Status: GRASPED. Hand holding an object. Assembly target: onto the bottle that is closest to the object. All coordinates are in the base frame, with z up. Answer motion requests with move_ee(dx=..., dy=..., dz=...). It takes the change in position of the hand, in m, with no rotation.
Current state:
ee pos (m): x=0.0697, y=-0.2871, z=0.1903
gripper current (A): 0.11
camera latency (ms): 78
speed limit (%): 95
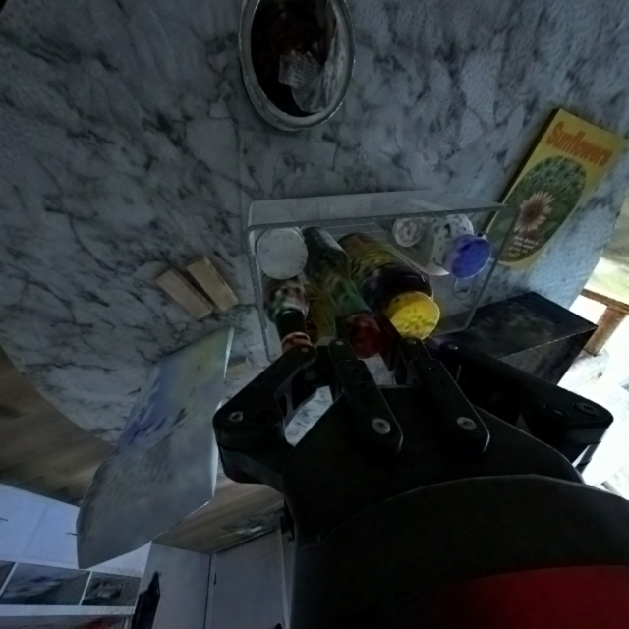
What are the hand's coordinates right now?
x=0.0697, y=-0.2871, z=0.1903
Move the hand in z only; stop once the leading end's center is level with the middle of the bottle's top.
move_ee(dx=0.0000, dy=0.0000, dz=-0.0089)
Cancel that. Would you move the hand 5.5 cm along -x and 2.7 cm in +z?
move_ee(dx=-0.0550, dy=0.0000, dz=0.0270)
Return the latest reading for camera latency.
78 ms
